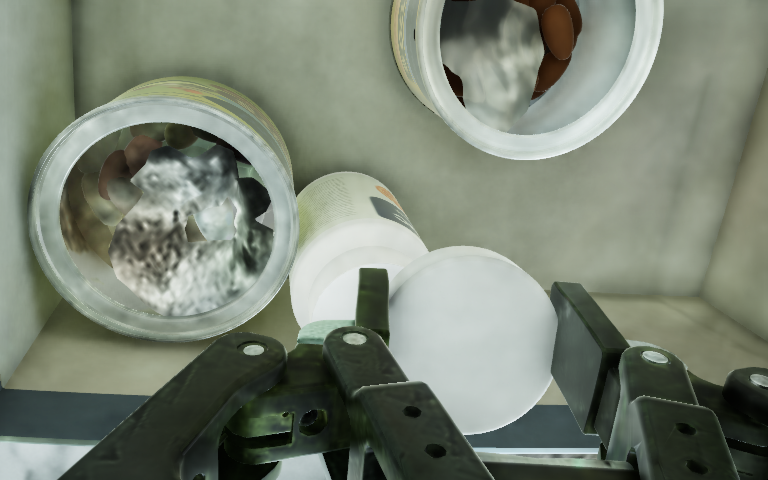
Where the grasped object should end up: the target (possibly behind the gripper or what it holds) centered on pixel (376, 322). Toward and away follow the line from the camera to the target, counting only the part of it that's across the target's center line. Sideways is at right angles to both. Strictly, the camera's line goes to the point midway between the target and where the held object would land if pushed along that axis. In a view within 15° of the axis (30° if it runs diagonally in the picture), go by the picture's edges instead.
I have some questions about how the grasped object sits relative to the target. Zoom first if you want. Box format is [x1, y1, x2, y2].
[230, 50, 610, 430]
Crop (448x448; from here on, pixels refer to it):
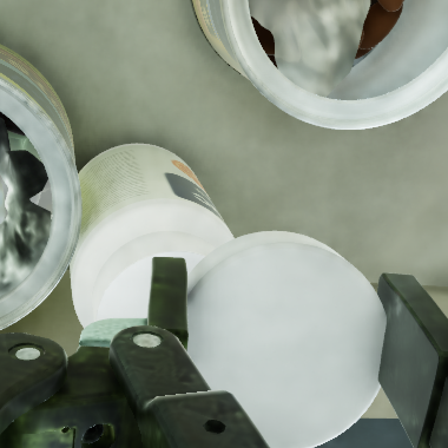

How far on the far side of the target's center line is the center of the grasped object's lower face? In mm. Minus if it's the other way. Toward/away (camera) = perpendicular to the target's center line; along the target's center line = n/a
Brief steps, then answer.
Leading end at (270, 330), target at (172, 321)
Gap along the axis ≈ 27.5 mm
Pushed straight on, it lands at (242, 280)
Its miss has a component of 8.7 px towards the camera
Scale that way ≈ 3.3 px/mm
Offset = 8.7 / 3.3 = 2.6 mm
So: -2.6

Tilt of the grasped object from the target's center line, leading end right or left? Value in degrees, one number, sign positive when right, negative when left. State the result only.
+2

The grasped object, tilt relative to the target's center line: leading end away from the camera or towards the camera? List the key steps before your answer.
Leading end at (270, 330)
10 mm back along its center line: (277, 343)
If it were straight, that would be at (283, 351)
The difference has a component of 9.2 px towards the camera
At about 3.84 px/mm, that's 9.2 / 3.84 = 2.4 mm
Its rear end leans asin(2.4 / 10) = 14° that way, so its leading end points away from the camera
So: away
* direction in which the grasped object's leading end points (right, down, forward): [-0.04, -0.15, 0.99]
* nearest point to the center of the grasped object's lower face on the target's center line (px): (190, 376)
